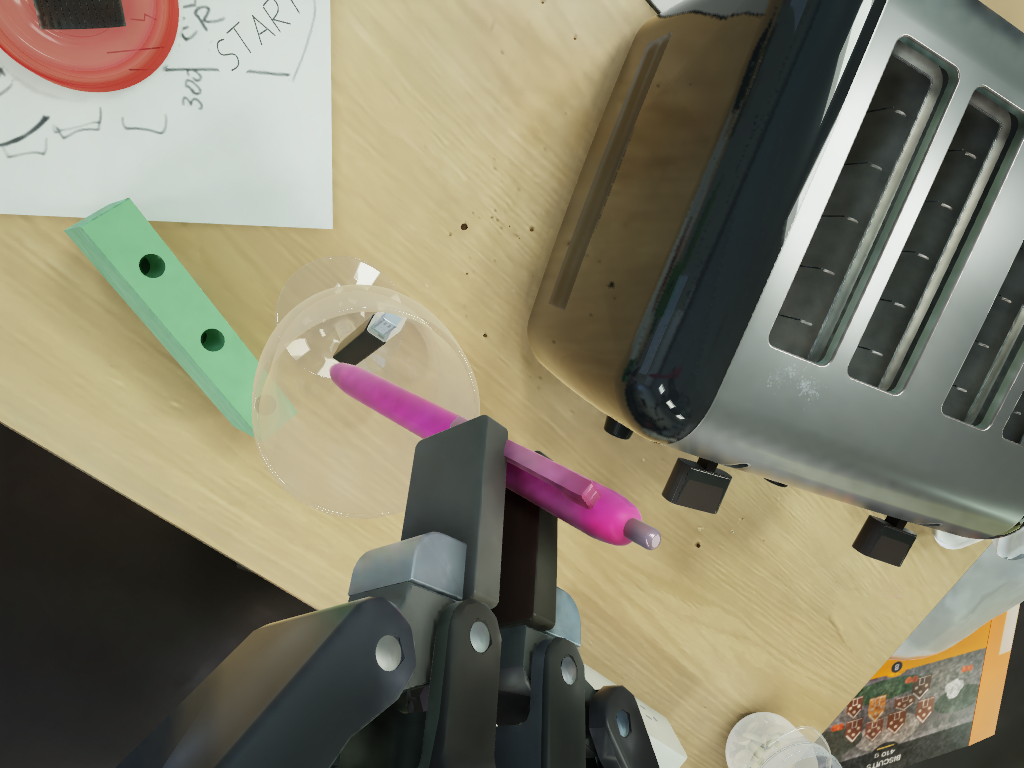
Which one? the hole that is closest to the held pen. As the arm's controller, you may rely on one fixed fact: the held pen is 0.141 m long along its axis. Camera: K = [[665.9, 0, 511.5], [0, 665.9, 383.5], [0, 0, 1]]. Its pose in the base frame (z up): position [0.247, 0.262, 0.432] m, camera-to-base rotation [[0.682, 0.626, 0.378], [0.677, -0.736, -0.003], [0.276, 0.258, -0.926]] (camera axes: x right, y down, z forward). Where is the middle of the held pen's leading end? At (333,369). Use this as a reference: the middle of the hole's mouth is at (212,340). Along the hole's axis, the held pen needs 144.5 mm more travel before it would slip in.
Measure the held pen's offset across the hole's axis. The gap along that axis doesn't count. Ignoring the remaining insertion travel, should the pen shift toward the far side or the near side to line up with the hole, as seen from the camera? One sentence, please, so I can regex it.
It should shift toward the far side.
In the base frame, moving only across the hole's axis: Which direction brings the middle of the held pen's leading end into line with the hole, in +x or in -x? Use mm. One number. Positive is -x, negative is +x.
-5.7
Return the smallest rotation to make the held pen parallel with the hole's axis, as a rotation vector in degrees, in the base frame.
[-6, 0, 2]
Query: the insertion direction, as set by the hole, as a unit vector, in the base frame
[-0.25, -0.34, -0.91]
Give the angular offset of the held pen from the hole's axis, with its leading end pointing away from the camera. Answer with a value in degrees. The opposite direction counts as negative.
+2.3
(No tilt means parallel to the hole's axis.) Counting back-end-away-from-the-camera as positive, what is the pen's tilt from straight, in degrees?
-2.3 degrees
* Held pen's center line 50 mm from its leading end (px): (403,406)
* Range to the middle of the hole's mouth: 36.6 cm
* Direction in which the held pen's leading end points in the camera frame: [-0.59, -0.22, 0.77]
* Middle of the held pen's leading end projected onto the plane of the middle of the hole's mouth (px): (201,334)
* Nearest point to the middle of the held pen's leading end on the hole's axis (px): (347,377)
